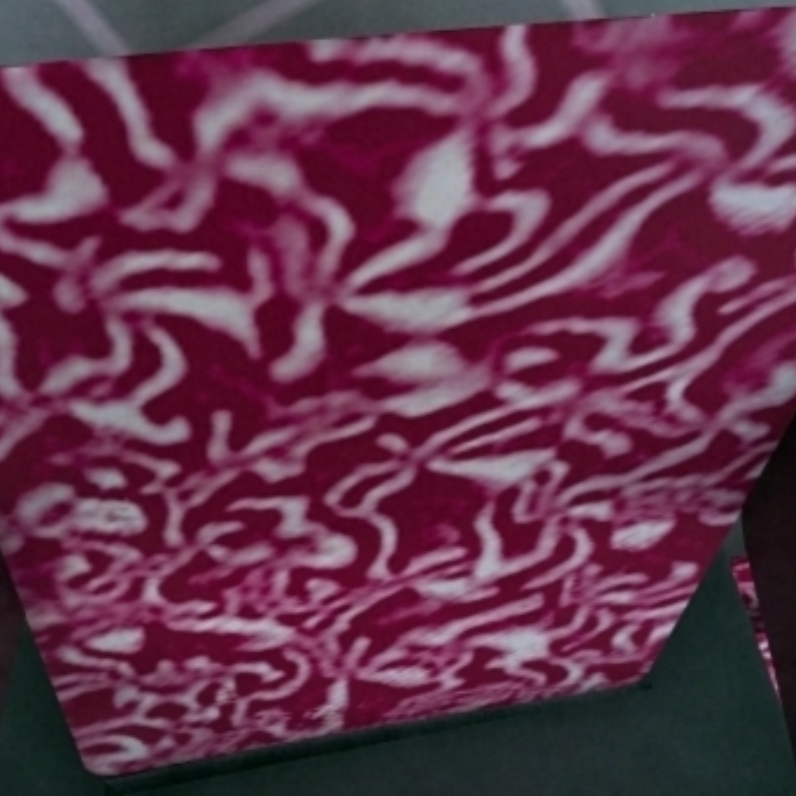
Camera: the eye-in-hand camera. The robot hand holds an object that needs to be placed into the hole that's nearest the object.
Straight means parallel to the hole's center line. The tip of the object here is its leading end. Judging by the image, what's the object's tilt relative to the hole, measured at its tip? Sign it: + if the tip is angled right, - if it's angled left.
-5.0°
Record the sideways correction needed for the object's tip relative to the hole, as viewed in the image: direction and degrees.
Right, 5.0°
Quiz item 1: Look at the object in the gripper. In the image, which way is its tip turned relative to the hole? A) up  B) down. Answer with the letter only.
B
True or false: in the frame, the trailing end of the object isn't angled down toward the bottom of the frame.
True
